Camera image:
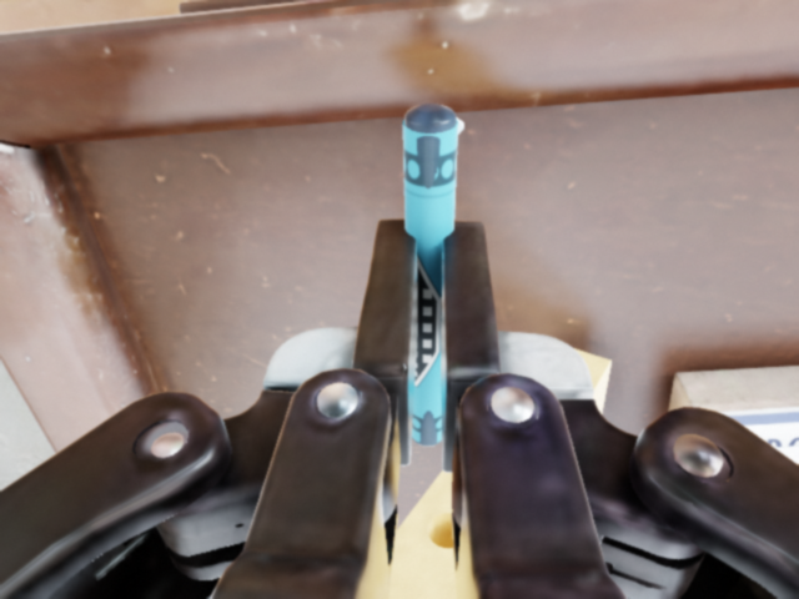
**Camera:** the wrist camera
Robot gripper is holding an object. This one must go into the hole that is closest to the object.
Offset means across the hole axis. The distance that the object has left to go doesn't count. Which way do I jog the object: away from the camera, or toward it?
toward
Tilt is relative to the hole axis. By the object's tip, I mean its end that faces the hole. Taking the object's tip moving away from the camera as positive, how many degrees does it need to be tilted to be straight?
-6°
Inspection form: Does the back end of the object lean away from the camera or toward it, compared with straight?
The back end leans 6° toward the camera.
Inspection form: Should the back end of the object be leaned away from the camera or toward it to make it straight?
The back end should be leaned 6° away from the camera.
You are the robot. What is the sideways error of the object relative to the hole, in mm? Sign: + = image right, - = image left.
-4.4 mm
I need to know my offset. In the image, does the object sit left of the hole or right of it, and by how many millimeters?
Left of it, 4.4 mm
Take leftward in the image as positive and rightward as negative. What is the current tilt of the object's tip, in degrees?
2°
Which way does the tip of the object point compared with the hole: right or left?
Left
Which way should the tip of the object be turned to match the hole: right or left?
Right
